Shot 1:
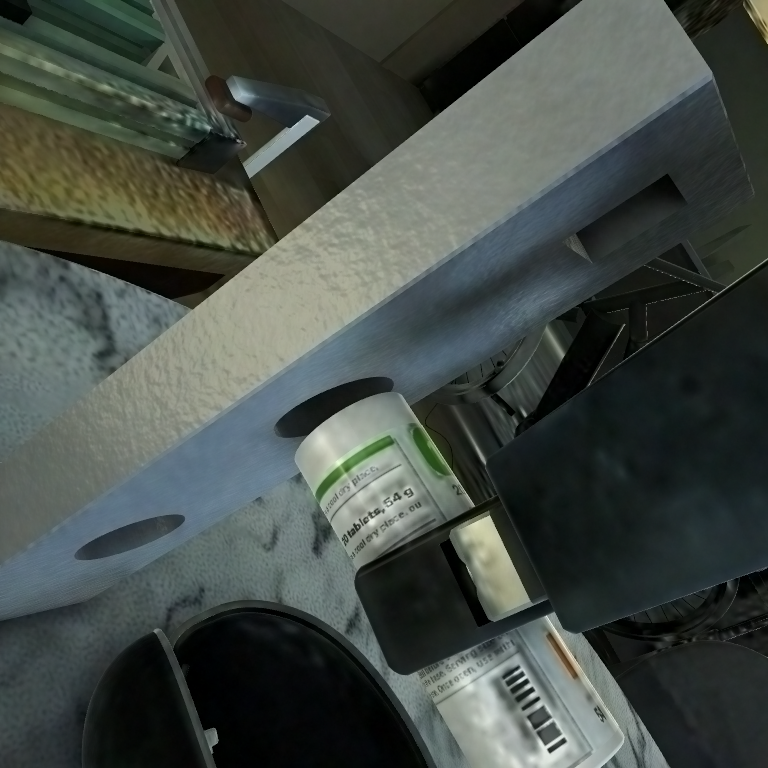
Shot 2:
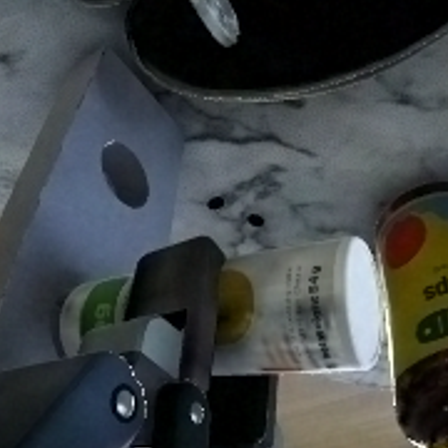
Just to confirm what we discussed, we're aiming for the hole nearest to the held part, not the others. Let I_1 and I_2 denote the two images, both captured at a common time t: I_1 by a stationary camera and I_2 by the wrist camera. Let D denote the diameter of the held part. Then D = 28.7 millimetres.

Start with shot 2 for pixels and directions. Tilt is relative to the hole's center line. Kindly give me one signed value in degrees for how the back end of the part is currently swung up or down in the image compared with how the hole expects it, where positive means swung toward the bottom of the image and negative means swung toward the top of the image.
+7°

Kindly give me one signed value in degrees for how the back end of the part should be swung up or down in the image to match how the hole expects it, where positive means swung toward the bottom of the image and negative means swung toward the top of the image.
-7°

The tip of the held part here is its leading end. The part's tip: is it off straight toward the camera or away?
Away, by 6°.

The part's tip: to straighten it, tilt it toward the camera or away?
Toward, by 6°.

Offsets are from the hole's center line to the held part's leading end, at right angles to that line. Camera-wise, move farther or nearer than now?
Farther

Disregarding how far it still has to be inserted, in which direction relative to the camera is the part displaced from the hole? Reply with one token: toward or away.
toward
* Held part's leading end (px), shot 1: [349, 430]
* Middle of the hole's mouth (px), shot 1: [334, 408]
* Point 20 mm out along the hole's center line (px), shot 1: [368, 488]
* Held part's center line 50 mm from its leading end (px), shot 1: [471, 626]
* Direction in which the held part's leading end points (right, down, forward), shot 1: [-0.51, -0.79, 0.35]
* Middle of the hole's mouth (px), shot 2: [85, 332]
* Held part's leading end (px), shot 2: [95, 328]
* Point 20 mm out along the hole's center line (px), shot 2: [134, 319]
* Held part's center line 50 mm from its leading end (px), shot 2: [238, 315]
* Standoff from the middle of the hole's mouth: 5.9 mm
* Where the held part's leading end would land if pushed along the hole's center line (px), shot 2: [82, 332]
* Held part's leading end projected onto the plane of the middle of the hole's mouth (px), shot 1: [340, 407]

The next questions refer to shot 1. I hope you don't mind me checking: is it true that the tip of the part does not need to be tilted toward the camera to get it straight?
No

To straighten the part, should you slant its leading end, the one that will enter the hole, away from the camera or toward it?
toward
